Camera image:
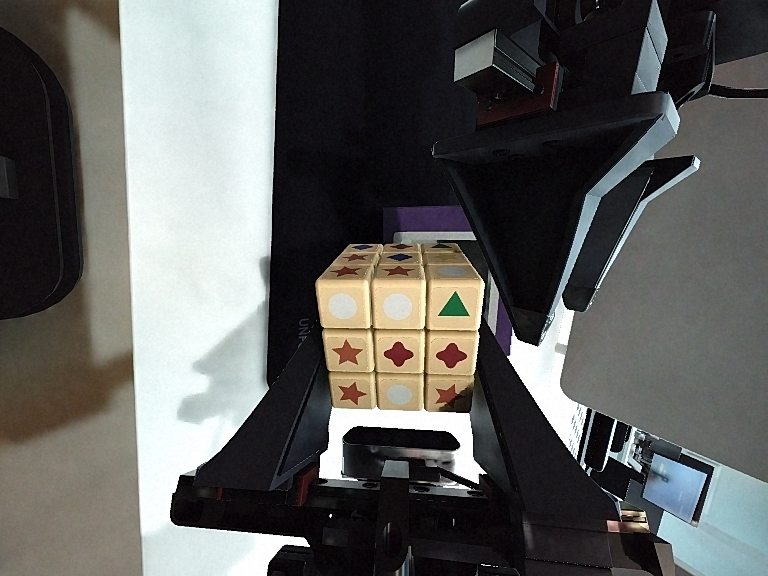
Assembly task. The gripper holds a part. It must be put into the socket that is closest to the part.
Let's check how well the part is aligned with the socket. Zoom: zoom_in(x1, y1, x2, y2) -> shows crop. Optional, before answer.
zoom_in(320, 150, 560, 390)
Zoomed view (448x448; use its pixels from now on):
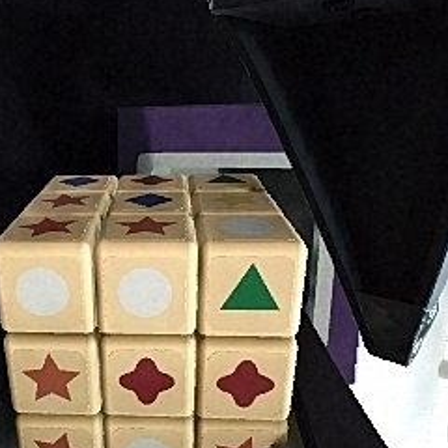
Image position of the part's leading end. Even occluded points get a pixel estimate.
[153, 266]
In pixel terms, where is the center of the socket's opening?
[230, 251]
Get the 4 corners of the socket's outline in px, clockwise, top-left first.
[150, 167], [325, 168], [312, 337], [150, 321]
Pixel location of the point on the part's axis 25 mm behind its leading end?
[150, 305]
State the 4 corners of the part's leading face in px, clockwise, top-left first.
[53, 174], [256, 172], [243, 350], [67, 346]
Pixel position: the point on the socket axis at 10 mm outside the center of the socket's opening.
[227, 257]
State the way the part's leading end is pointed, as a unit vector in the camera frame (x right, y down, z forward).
[0.09, -0.38, 0.92]
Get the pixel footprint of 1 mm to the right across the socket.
2.8
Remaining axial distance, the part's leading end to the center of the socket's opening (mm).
Can't tell exactly when looking along the axis: roughly 24 to 44 mm. A look from the side would help.
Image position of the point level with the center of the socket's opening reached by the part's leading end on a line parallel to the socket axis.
[177, 242]
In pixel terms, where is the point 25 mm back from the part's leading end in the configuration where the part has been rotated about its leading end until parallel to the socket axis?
[130, 290]
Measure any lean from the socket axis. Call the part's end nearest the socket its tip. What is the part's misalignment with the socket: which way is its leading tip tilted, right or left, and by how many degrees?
Left, 12.2 degrees
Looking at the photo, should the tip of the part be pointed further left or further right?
It should be pointed further right.
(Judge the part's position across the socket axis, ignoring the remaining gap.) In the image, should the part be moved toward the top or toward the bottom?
Bottom
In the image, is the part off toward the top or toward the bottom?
Top
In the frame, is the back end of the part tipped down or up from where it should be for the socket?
down
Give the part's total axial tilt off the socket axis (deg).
15.1 degrees
